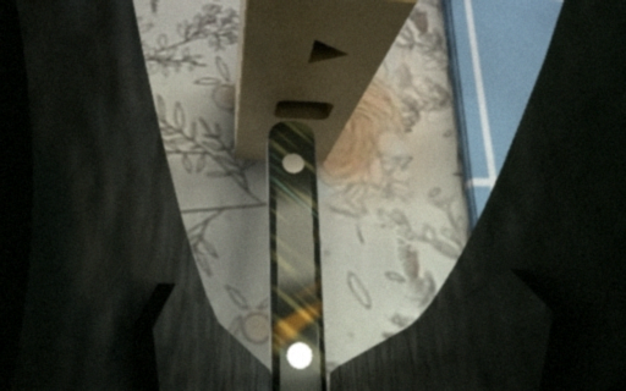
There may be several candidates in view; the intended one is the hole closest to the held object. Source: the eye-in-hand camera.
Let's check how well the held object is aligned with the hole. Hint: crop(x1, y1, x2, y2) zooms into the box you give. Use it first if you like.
crop(120, 10, 400, 290)
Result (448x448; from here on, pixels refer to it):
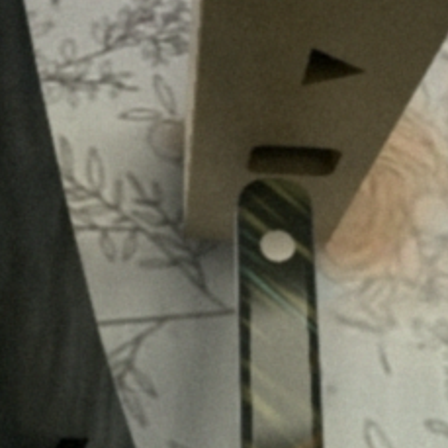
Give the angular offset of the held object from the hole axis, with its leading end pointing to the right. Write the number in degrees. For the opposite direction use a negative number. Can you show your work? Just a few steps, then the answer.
Leading end at [272, 187]
30 mm back along its center line: [277, 358]
If it were straight, that would be at [275, 365]
The difference has a component of 2.9 px to the right
At about 6.48 px/mm, that's 2.9 / 6.48 = 0.4 mm
Its rear end leans asin(0.4 / 30) = 1° that way, so its leading end points to the left
Answer: -1
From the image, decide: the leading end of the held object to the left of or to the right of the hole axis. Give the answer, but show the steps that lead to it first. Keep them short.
Leading end at [272, 187], hole at [293, 161]
Gap along the axis ≈ 3.5 mm
Pushed straight in, it lands at [272, 168]
Its miss has a component of 21.8 px to the left
Scale that way ≈ 6.02 px/mm
Offset = 21.8 / 6.02 = 3.6 mm
Answer: Left
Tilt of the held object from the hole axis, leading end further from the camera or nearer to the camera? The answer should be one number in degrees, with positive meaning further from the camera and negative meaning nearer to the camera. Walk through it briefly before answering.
If it were straight, the held object would be seen about 67° from end-on
It's seen about 59° from end-on
Its rear end leans 67 - 59 = 8° nearer to the camera, so its leading end points further from the camera
Answer: 8
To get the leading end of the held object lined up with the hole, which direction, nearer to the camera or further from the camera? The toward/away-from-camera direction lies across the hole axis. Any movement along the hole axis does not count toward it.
Nearer
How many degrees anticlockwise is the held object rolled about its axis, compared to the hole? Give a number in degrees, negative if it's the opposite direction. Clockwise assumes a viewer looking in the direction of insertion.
1
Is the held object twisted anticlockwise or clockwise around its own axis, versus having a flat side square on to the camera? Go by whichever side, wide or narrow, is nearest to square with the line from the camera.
Clockwise
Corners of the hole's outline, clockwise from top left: [252, 144], [344, 149], [331, 176], [245, 172]
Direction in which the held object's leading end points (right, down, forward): [-0.05, -0.92, 0.40]
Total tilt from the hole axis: 8°
